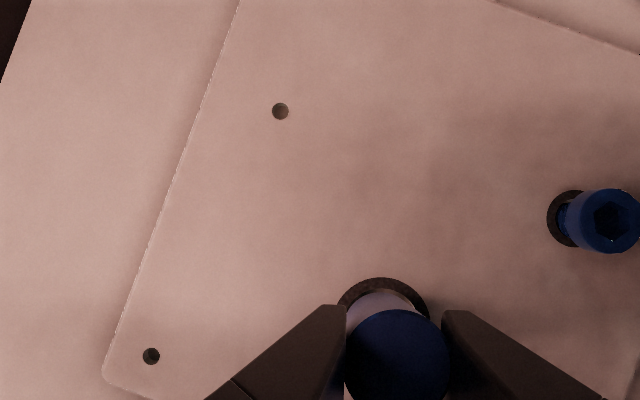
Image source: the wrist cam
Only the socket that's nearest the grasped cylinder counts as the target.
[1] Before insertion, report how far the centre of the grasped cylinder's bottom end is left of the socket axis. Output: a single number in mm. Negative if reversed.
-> 0
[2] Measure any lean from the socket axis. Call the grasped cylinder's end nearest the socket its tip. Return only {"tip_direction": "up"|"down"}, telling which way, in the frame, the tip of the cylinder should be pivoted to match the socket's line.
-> {"tip_direction": "up"}
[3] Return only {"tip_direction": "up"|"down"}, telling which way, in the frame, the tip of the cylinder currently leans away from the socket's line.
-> {"tip_direction": "down"}
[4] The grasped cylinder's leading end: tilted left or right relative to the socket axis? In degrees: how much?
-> Right, 1°
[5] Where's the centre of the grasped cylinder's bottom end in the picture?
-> (380, 329)
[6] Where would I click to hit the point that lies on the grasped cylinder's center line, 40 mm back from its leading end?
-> (394, 356)
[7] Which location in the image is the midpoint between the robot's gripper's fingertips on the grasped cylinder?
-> (385, 338)
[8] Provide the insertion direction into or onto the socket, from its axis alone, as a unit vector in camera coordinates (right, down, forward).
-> [0.01, 0.02, 1.00]
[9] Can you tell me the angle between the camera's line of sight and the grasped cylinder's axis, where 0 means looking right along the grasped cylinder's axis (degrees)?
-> 7°
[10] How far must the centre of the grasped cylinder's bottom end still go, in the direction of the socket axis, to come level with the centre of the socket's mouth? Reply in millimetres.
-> Unclear when looking along the axis: roughly 0 to 7 mm. A look from the side would settle it.
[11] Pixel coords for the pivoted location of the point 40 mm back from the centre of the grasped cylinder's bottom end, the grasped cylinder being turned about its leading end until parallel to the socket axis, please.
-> (400, 374)
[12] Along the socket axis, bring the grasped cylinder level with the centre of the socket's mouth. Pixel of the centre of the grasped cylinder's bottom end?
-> (379, 326)
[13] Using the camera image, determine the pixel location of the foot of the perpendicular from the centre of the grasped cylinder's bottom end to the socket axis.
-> (382, 329)
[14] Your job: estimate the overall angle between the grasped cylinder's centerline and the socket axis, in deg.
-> 4°
